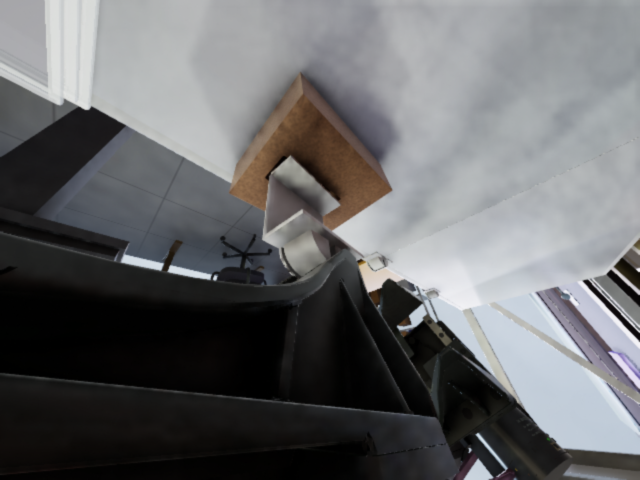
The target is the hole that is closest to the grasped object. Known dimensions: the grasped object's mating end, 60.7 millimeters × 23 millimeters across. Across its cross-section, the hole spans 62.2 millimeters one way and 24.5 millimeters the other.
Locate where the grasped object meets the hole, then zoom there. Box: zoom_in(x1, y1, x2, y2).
zoom_in(240, 100, 420, 280)
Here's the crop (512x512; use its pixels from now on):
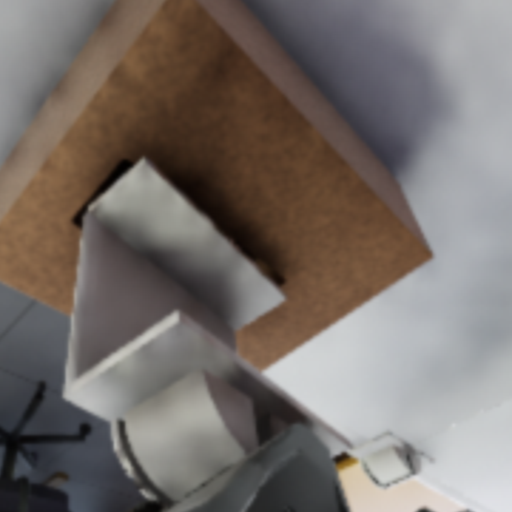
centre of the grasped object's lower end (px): (194, 255)

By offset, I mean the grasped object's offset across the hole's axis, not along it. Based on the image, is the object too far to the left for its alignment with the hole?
No

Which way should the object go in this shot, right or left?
It should go left.
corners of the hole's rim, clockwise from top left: (124, 156), (287, 280), (232, 323), (69, 221)
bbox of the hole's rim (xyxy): [69, 156, 287, 323]
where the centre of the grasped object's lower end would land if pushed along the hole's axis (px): (193, 247)

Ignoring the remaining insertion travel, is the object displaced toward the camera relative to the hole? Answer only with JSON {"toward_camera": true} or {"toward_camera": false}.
{"toward_camera": true}
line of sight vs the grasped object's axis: 39°
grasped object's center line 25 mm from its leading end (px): (199, 319)
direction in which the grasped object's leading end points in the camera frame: [-0.09, -0.80, 0.59]
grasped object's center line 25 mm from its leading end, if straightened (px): (200, 320)

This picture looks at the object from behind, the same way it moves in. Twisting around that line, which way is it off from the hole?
Clockwise.

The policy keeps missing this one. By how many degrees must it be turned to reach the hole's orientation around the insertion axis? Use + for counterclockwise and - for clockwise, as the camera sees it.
6°

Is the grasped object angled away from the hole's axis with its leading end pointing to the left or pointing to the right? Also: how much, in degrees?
1° right
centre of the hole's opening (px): (187, 253)
